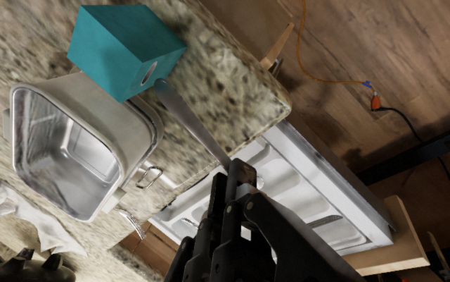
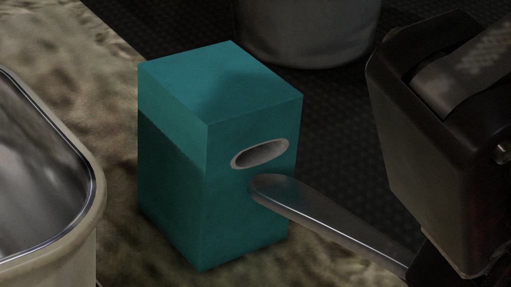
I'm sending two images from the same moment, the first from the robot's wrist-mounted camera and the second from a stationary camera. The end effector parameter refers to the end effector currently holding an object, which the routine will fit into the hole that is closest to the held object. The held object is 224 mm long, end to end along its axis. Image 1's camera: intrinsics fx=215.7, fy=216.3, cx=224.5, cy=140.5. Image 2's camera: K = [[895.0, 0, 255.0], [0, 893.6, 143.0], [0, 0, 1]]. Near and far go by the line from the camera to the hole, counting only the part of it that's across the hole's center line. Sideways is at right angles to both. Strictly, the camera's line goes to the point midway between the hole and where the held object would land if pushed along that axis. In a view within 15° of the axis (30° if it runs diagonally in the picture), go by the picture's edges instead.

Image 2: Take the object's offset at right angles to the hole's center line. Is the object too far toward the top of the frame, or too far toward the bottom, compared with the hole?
Too far toward the bottom
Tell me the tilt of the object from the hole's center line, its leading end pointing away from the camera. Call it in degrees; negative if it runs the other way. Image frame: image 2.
9
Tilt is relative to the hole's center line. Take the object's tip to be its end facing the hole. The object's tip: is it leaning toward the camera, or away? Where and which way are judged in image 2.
away
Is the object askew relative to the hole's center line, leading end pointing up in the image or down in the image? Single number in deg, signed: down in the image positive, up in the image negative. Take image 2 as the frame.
8
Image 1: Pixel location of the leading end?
(155, 80)
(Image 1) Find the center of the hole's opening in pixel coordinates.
(148, 74)
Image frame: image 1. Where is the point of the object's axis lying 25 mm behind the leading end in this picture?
(176, 104)
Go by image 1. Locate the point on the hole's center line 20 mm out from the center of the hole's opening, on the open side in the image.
(169, 92)
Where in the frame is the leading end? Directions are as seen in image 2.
(256, 178)
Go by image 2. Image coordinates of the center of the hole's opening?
(260, 153)
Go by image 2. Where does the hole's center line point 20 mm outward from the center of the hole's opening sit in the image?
(293, 183)
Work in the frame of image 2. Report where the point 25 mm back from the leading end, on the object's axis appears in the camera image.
(299, 204)
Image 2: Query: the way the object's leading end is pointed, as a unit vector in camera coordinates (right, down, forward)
[-0.57, -0.31, 0.76]
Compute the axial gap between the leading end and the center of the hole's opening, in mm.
5
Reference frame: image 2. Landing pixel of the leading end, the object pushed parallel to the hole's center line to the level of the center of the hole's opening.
(248, 172)
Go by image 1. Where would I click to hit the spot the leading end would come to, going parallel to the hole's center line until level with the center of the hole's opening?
(150, 76)
